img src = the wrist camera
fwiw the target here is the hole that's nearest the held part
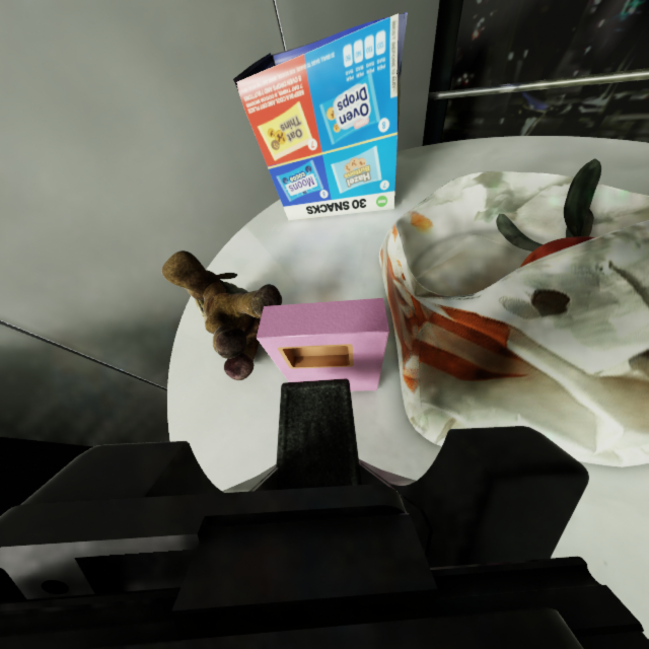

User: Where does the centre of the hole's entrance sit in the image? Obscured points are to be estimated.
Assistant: [317, 357]

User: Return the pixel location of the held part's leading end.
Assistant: [316, 387]

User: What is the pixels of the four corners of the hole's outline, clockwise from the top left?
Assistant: [281, 348], [347, 345], [349, 365], [293, 367]

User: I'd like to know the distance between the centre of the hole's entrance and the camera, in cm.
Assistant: 17.8 cm

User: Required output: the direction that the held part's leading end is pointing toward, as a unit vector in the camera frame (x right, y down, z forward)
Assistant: [-0.05, -0.82, 0.56]

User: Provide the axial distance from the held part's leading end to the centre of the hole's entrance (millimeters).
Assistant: 25 mm

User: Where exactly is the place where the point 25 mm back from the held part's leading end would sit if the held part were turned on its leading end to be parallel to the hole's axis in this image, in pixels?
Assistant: [315, 422]

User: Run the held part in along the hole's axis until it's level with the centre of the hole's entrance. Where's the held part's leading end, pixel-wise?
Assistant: [317, 357]

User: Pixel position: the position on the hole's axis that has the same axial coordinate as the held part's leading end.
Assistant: [316, 387]

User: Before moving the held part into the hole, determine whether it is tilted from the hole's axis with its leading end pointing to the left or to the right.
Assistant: left

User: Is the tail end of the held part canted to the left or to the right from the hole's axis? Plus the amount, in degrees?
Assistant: right, 4.3 degrees

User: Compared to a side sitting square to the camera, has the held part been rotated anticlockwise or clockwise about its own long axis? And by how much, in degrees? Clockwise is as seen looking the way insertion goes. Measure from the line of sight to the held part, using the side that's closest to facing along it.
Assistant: anticlockwise, 3.8 degrees

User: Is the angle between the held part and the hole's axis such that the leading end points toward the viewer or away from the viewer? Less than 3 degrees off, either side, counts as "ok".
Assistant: ok

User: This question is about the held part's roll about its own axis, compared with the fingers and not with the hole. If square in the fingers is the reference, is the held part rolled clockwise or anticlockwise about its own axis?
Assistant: anticlockwise

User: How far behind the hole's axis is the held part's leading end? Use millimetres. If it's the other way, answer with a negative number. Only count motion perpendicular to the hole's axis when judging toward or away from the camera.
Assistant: 0

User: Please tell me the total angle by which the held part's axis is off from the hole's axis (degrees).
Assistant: 4.4 degrees
